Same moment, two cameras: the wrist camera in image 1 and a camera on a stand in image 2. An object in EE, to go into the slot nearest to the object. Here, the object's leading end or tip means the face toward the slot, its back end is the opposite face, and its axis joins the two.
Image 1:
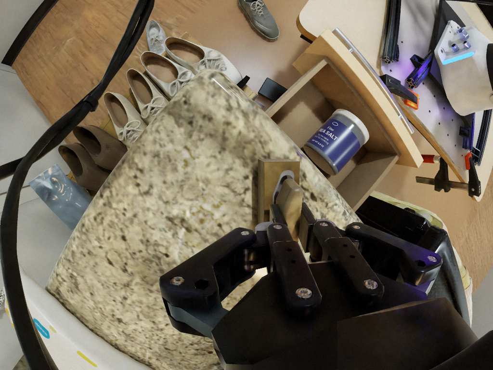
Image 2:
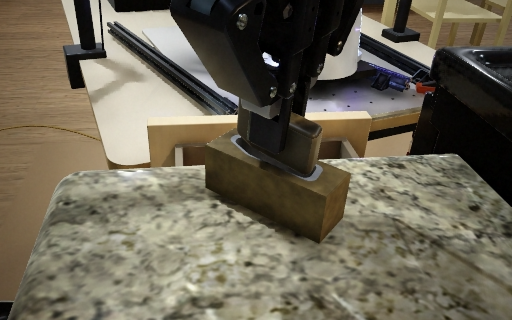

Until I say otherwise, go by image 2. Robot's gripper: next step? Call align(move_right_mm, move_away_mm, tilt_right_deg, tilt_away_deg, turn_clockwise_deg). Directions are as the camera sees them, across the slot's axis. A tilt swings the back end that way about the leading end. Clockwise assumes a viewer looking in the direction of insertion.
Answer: align(-0.1, 0.4, -3, 7, 0)
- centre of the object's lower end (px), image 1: [283, 211]
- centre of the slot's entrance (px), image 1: [282, 209]
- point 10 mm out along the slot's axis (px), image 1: [285, 213]
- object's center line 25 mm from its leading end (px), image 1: [289, 225]
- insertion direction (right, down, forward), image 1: [-0.10, -0.18, 0.98]
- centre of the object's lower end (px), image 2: [272, 151]
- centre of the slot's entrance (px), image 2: [272, 156]
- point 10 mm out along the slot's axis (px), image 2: [273, 141]
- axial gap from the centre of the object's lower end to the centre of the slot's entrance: 3.0 mm
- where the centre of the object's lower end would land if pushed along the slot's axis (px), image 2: [272, 156]
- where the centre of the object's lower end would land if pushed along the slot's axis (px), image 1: [282, 210]
